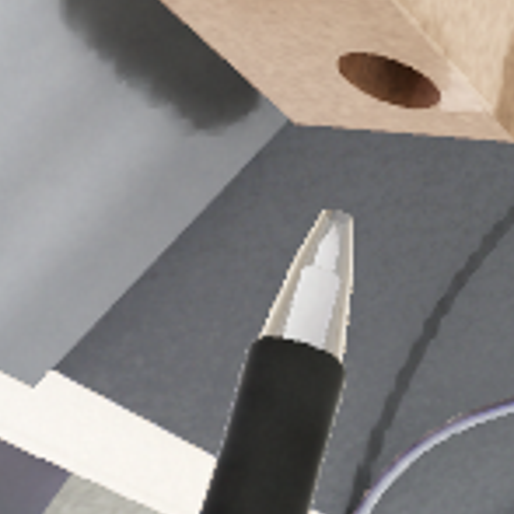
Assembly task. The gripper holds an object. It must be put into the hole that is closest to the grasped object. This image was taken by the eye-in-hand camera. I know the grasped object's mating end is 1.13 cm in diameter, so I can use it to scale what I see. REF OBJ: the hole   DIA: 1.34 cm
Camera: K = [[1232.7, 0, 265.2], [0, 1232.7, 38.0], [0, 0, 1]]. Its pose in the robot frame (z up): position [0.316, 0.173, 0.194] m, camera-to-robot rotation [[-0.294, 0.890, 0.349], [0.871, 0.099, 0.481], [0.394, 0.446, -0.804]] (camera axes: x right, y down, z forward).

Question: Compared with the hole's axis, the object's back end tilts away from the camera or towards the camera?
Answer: Towards

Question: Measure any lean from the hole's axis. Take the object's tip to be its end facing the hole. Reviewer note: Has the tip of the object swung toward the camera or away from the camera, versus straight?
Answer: The tip has swung 6° away from the camera.

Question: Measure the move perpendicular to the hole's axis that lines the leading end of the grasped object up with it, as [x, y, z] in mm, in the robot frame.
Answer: [0.2, 0.0, -0.3]

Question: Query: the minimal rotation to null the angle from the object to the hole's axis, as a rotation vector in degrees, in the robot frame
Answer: [4, 7, 0]
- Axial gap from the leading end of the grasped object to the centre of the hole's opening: 18 mm

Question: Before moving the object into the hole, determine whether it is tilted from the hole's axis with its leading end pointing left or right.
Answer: Left
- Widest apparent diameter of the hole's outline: 111 px
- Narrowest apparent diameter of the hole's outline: 44 px

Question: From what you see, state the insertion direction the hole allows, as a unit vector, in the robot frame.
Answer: [-0.72, 0.43, -0.54]
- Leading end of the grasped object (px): [337, 215]
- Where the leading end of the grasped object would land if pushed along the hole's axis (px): [390, 80]
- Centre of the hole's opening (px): [388, 81]
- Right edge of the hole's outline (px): [440, 101]
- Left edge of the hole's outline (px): [336, 61]
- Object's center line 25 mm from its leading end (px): [279, 426]
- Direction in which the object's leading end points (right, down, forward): [0.28, -0.83, 0.49]
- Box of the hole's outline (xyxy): [336, 52, 441, 109]
